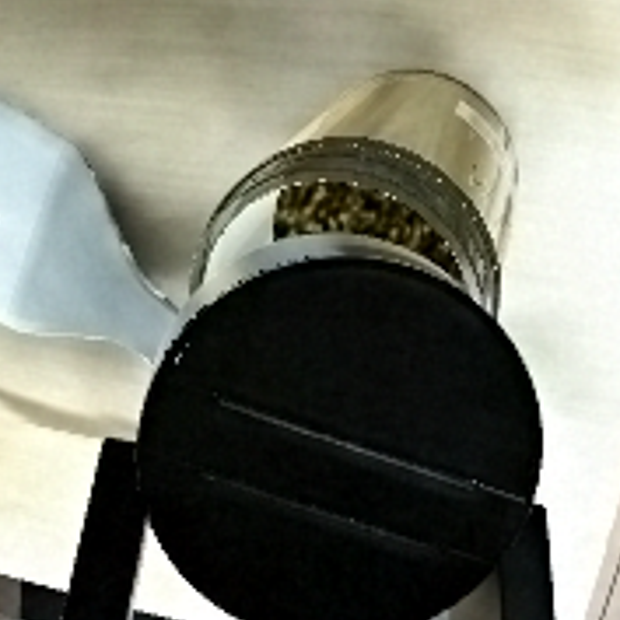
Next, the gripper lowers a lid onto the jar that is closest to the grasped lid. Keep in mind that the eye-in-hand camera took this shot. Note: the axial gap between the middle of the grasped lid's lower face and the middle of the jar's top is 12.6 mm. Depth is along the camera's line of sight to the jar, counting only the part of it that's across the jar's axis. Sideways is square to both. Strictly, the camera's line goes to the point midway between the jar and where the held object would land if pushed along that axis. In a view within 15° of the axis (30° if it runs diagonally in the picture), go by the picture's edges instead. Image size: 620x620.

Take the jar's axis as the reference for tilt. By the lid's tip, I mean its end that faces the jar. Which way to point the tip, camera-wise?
Toward the camera.
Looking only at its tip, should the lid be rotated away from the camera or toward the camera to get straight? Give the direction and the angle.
Toward the camera, 16°
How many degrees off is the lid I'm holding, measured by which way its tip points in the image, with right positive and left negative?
-11°
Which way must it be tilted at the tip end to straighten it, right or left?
right
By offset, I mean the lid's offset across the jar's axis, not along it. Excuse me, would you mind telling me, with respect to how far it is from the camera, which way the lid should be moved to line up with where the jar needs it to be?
Nearer the camera
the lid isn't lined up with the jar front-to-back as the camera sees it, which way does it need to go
forward, toward the camera
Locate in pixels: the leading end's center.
(329, 414)
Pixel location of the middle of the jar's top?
(331, 318)
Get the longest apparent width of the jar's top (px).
306 px
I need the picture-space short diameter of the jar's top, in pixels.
277 px
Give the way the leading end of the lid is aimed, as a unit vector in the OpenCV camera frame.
[-0.01, -0.27, 0.96]
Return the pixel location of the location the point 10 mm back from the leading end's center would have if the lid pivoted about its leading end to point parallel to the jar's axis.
(313, 449)
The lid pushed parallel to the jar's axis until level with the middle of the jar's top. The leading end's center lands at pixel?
(347, 375)
